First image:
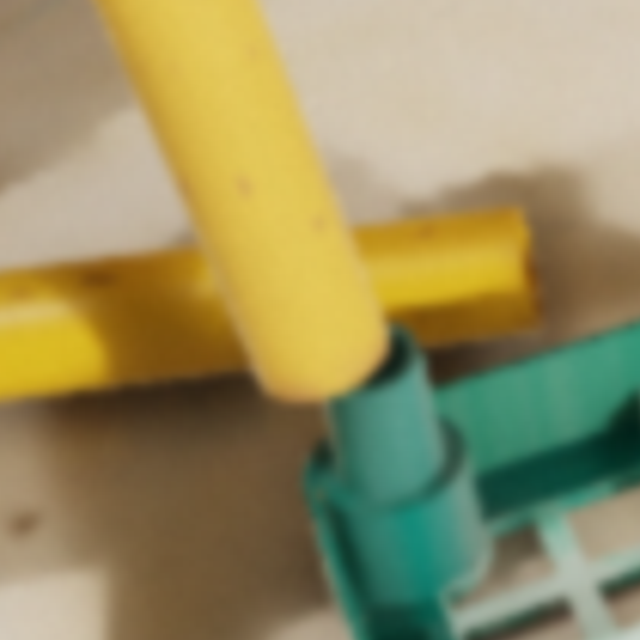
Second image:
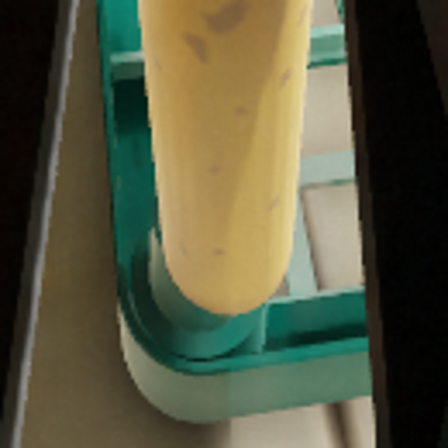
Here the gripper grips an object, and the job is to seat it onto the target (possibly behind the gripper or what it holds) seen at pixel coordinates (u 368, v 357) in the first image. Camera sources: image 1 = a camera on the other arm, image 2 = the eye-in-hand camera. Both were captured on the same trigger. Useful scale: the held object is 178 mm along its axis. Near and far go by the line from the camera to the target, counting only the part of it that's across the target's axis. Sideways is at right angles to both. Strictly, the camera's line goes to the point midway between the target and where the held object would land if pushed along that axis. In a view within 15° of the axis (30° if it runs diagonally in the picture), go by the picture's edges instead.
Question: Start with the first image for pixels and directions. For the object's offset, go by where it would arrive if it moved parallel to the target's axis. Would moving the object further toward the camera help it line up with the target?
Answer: No
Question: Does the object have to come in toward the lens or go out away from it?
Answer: out
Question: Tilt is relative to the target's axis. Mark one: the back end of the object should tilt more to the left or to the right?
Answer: right
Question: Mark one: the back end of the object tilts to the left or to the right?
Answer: left
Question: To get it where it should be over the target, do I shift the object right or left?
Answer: right
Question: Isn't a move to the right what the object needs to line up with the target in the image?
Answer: Yes
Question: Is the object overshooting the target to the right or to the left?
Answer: left
